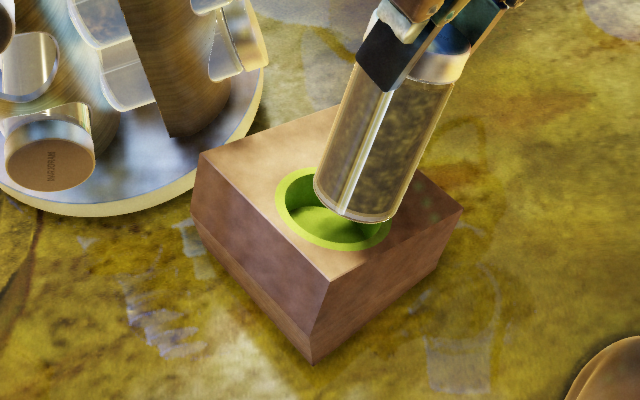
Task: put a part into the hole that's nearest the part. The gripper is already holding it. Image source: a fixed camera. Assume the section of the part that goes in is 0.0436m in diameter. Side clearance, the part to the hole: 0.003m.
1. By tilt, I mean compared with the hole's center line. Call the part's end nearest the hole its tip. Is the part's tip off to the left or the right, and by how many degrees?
The left, 2°

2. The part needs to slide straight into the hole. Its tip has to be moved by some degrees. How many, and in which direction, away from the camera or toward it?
6 degrees, away from the camera.

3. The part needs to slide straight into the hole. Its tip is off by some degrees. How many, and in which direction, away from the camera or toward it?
6 degrees, toward the camera.

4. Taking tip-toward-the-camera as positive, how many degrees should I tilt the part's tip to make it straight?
-6 degrees

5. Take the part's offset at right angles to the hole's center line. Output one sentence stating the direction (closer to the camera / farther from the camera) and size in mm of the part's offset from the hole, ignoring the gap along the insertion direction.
The part is 3.2 mm farther from the camera.

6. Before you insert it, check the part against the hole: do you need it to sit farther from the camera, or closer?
Closer

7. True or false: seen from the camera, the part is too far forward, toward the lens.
False

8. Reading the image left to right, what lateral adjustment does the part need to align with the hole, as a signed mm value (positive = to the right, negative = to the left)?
-7.6 mm

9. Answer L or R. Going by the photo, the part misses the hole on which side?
R

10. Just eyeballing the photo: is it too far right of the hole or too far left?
It's too far right.
